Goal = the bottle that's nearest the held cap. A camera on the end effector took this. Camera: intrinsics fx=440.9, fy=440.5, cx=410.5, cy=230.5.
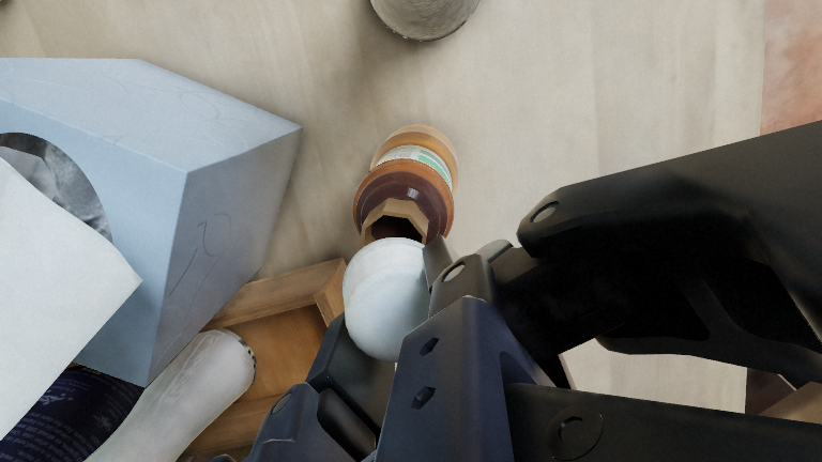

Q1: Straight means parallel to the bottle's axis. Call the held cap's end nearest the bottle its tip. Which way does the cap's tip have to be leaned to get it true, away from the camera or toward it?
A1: Toward

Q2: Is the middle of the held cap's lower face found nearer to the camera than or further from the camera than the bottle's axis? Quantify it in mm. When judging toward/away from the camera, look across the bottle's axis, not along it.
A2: Further, 0.4 mm

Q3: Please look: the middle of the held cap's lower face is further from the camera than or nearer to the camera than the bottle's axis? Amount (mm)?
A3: Further, 0.4 mm

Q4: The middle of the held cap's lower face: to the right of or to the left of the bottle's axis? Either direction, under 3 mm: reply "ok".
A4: Right

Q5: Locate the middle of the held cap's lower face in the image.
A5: (394, 285)

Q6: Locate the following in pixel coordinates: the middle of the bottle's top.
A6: (392, 243)

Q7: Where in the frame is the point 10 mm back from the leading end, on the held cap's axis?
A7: (397, 301)

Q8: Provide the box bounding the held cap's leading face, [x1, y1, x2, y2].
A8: [342, 236, 444, 330]

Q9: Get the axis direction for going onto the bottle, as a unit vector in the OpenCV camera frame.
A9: [0.08, -0.35, 0.93]

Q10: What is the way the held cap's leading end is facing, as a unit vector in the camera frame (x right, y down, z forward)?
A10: [-0.11, -0.32, 0.94]

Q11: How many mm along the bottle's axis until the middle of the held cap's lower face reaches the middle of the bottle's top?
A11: 28.6 mm

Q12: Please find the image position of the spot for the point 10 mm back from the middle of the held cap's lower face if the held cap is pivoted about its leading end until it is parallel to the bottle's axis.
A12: (390, 302)

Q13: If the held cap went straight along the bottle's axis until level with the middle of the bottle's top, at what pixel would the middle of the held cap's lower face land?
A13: (404, 247)
